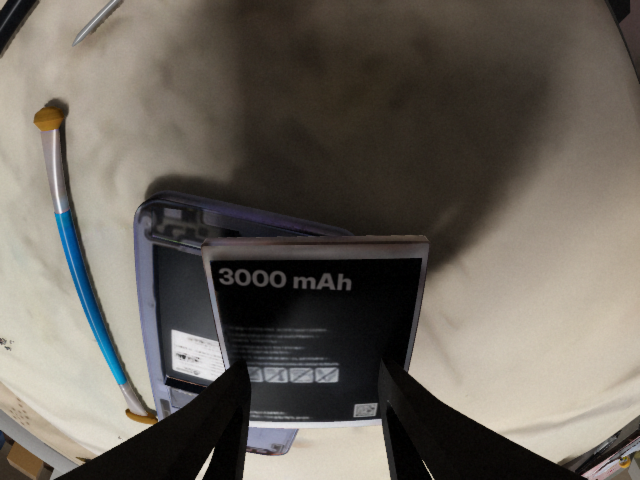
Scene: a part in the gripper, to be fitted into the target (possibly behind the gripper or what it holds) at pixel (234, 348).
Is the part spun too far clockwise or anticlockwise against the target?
anticlockwise

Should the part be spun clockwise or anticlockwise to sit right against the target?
clockwise

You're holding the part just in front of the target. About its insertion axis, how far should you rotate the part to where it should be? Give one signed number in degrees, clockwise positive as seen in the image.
+15°

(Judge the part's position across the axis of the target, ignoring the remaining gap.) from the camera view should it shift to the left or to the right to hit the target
to the left

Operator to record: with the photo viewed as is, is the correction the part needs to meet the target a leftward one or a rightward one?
Leftward

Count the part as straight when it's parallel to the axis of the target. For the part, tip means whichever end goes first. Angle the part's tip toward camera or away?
toward

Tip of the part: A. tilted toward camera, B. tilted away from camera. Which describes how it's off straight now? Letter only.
B

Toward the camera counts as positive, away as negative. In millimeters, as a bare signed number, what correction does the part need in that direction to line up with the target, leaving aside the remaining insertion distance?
-19.3
